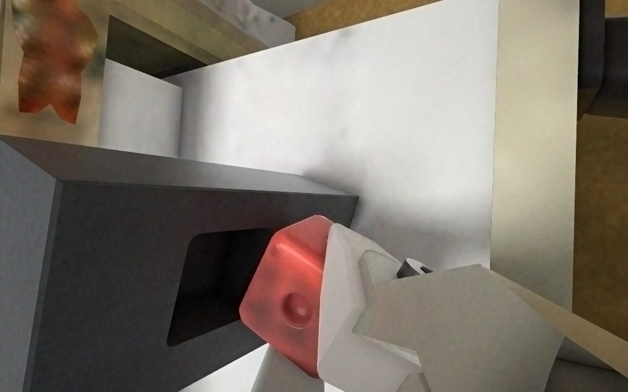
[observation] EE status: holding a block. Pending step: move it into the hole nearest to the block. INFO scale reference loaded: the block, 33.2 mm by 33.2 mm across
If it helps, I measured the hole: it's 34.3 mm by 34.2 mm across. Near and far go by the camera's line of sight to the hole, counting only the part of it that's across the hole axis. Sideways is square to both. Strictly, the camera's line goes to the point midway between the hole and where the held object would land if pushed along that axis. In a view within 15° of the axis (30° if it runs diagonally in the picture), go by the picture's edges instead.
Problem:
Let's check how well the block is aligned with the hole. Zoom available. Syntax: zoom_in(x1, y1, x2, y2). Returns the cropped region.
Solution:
zoom_in(70, 132, 330, 392)
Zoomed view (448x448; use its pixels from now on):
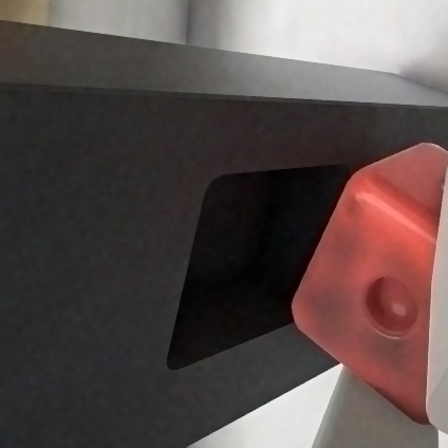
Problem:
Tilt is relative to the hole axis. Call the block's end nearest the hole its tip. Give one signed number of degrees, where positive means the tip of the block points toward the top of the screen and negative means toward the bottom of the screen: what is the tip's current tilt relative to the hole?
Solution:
5
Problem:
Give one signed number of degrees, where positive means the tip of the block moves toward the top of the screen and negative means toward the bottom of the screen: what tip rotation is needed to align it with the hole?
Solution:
-5
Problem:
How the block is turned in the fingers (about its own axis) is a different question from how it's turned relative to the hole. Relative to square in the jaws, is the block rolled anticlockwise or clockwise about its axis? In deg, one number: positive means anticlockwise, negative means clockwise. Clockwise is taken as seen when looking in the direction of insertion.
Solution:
7
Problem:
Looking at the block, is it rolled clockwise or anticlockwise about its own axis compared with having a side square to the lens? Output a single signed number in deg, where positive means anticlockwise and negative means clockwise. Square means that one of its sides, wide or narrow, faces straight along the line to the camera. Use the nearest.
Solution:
30
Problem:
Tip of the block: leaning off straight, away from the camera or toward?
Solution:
Toward
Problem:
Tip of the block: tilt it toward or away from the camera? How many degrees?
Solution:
Away, 16°
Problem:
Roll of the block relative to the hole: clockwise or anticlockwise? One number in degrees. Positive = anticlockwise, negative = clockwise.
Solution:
3
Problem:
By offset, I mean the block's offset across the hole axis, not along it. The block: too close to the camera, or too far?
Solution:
Too far
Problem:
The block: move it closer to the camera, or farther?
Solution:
Closer
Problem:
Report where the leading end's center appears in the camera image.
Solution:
[359, 218]
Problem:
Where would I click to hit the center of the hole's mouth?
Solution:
[269, 256]
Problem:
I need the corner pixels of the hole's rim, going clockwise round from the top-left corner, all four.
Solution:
[208, 175], [353, 162], [312, 314], [162, 375]
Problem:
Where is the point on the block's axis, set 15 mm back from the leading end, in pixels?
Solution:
[421, 262]
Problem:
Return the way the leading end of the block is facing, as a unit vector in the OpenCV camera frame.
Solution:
[-0.82, -0.50, 0.29]
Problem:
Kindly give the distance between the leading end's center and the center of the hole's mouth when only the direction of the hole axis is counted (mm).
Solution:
6.4 mm
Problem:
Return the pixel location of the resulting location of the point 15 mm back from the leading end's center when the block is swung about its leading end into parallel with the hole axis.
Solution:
[420, 252]
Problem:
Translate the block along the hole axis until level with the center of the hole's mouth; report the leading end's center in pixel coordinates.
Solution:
[335, 205]
